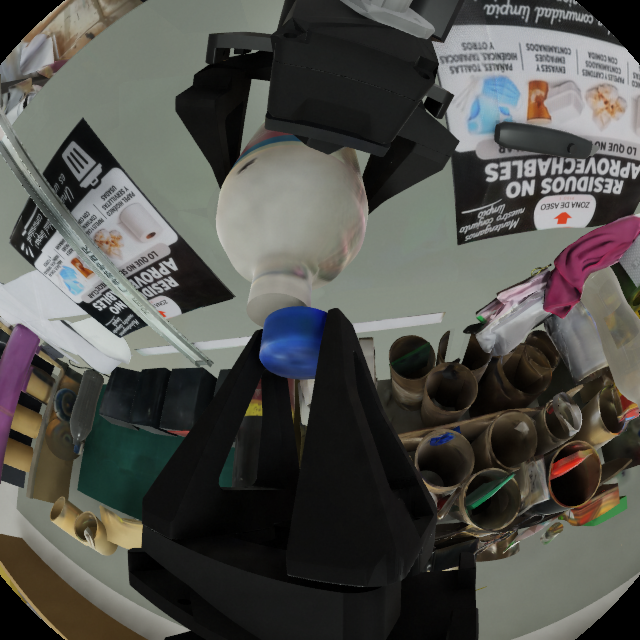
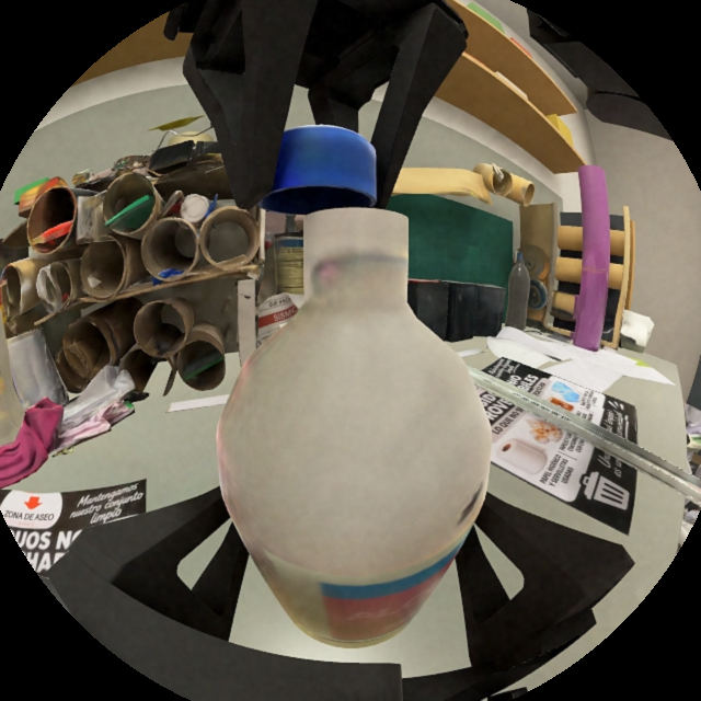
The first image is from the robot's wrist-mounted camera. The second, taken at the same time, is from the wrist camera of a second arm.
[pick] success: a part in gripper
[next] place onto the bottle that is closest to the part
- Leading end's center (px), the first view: (301, 328)
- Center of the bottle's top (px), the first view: (278, 313)
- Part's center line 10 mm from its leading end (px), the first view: (300, 352)
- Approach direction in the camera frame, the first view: [0.01, -0.82, 0.57]
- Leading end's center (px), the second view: (316, 203)
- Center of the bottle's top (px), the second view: (355, 219)
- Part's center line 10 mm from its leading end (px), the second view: (317, 166)
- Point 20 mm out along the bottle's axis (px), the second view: (355, 144)
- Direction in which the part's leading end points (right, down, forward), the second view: [-0.01, 0.96, 0.28]
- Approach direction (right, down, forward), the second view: [0.00, 0.95, 0.30]
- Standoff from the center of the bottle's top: 4.4 mm
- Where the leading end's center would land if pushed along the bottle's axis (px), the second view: (316, 220)
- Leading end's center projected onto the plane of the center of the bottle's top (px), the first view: (302, 319)
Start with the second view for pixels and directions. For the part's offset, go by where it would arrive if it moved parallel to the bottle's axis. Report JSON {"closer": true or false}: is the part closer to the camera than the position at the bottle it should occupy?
{"closer": false}
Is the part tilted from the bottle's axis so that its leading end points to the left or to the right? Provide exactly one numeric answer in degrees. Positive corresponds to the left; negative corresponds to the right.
0
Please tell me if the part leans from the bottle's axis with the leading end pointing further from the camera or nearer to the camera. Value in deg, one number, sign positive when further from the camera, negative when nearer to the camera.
-1
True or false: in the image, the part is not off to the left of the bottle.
False
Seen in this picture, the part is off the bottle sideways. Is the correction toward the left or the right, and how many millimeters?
Toward the right, 9.3 mm
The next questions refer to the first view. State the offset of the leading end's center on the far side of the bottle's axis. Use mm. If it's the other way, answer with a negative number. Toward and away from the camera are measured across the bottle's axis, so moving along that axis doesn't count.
2.1
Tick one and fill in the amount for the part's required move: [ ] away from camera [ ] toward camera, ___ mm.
Toward camera, 2.1 mm
